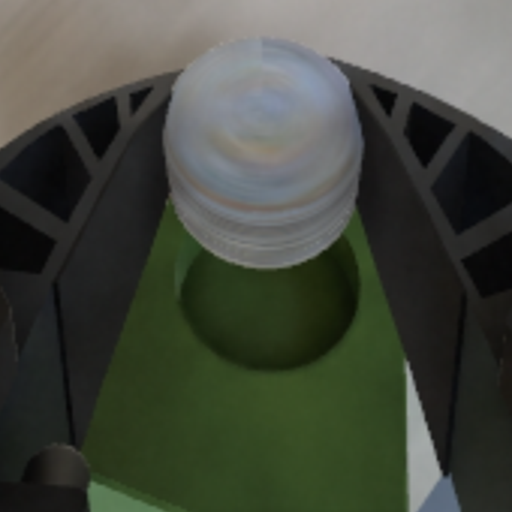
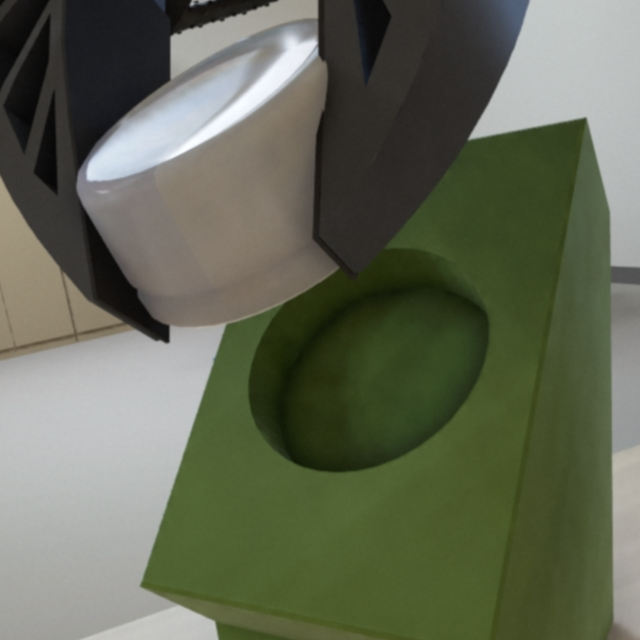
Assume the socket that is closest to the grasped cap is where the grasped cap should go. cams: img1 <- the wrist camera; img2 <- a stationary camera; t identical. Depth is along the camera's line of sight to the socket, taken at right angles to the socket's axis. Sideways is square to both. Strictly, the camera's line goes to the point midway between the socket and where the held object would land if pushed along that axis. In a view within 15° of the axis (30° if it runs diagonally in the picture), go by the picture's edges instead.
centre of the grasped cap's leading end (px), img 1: (262, 164)
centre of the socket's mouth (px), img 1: (266, 266)
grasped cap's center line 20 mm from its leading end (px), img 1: (262, 112)
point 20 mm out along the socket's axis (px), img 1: (265, 206)
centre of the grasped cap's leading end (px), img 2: (268, 233)
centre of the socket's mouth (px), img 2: (358, 354)
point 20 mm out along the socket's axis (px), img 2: (307, 290)
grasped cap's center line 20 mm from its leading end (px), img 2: (199, 105)
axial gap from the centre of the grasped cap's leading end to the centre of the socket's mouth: 33.3 mm
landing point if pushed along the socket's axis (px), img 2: (361, 351)
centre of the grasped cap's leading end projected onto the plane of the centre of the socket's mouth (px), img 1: (264, 268)
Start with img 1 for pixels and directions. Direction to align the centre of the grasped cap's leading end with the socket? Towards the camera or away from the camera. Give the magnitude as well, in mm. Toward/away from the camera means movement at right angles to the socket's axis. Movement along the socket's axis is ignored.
away, 0.6 mm
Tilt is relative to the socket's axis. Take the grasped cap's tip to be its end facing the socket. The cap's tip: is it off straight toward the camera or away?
Away, by 17°.
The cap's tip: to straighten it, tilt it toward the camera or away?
Toward, by 17°.
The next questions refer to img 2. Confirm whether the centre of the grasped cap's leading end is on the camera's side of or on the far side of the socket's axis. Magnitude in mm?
far side, 0.3 mm
